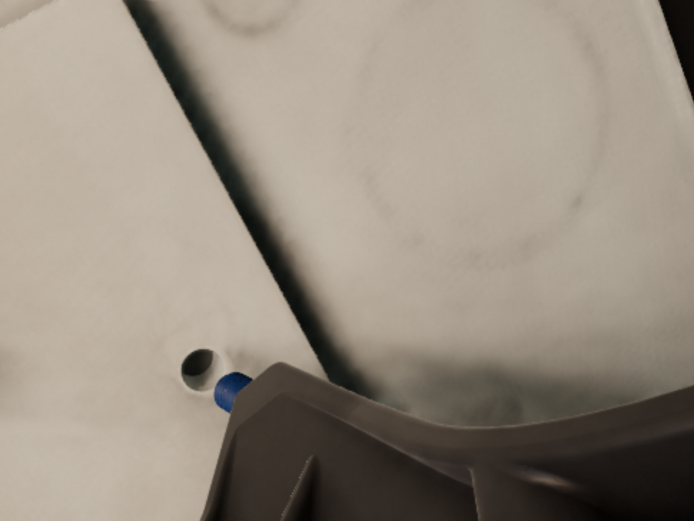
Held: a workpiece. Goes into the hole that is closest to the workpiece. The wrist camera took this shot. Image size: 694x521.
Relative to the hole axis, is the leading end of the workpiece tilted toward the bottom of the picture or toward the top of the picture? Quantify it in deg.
Unclear from this view: probably between 22° up and 10° down. A closer look or another angle would help.
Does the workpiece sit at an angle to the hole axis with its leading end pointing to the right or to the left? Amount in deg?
Can't tell exactly from this view: somewhere between 37° left and 6° left. A closer look or another angle would help.
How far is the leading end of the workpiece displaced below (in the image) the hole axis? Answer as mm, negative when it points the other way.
1.2
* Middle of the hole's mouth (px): (203, 370)
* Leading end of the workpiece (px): (232, 391)
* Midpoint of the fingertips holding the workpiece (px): (291, 394)
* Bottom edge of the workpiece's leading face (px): (232, 411)
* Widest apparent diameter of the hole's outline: 43 px
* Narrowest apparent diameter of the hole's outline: 41 px
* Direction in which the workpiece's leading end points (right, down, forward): [-0.45, -0.20, 0.87]
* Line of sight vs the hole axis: 16°
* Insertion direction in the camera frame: [-0.25, -0.22, 0.94]
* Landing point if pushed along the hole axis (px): (219, 375)
